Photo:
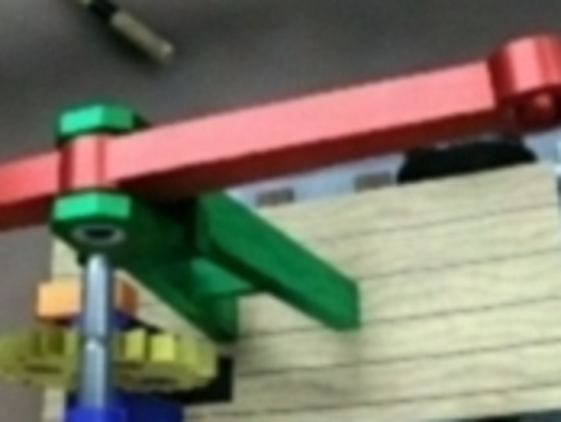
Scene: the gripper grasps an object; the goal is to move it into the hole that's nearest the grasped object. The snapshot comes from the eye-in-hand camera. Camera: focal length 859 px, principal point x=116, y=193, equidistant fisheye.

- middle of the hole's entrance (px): x=99, y=234
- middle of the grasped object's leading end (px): x=99, y=258
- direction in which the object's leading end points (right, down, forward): [0.02, -0.94, 0.35]
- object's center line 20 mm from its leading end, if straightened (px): x=95, y=353
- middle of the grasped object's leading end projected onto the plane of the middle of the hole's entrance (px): x=100, y=220
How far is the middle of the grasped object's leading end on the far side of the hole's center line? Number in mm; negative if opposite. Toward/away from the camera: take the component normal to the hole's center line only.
-8.5
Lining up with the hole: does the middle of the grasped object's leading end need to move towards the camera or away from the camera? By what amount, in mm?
8.5 mm away
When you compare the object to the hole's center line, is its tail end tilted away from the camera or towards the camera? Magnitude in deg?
2 deg away
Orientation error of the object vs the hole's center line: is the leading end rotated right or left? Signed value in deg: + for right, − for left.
-1
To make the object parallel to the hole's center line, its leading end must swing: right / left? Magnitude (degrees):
1 deg right
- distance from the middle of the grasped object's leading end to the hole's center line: 8.5 mm
